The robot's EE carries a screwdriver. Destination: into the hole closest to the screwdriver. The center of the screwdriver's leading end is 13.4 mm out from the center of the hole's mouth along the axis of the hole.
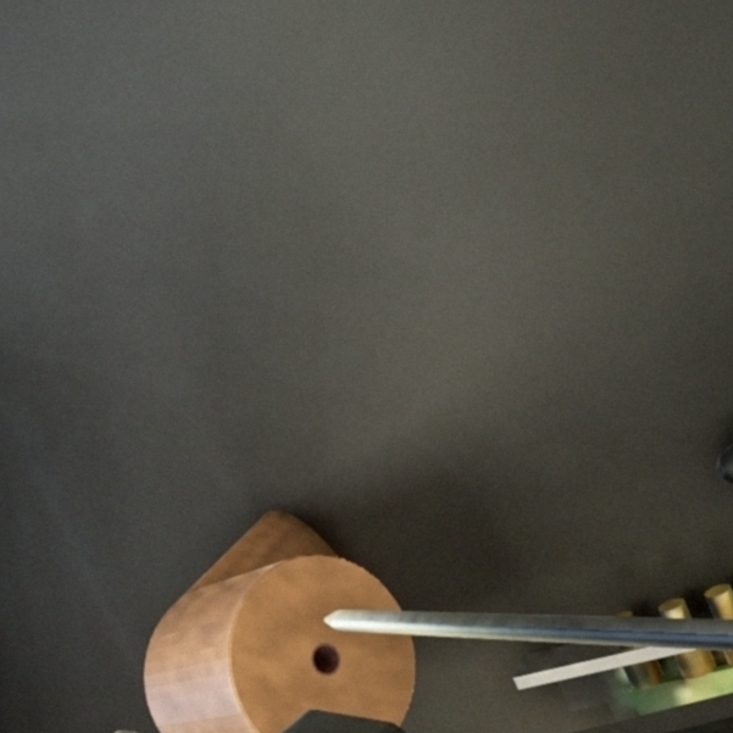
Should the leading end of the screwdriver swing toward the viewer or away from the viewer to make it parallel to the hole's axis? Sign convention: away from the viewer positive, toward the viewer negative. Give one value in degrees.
-2.8
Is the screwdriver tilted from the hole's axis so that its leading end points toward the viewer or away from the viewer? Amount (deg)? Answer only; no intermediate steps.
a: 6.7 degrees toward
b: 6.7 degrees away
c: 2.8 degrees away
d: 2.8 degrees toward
c
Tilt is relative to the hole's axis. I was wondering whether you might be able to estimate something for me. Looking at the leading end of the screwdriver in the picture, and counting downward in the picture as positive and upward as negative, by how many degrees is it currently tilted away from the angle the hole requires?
-7.6°
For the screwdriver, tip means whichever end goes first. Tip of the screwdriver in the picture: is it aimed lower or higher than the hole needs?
higher
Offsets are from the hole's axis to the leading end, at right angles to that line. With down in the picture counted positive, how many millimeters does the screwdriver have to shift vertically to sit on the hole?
7.6 mm
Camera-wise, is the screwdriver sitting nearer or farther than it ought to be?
nearer
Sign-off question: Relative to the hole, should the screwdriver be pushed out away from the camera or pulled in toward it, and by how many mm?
Out away from the camera, 5.7 mm
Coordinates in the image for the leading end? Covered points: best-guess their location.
(326, 619)
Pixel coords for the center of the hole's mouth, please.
(325, 659)
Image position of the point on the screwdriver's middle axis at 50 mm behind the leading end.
(469, 626)
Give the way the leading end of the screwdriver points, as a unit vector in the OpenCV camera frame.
[-0.43, 0.07, 0.90]
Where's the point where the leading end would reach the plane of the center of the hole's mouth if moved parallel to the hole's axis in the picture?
(293, 627)
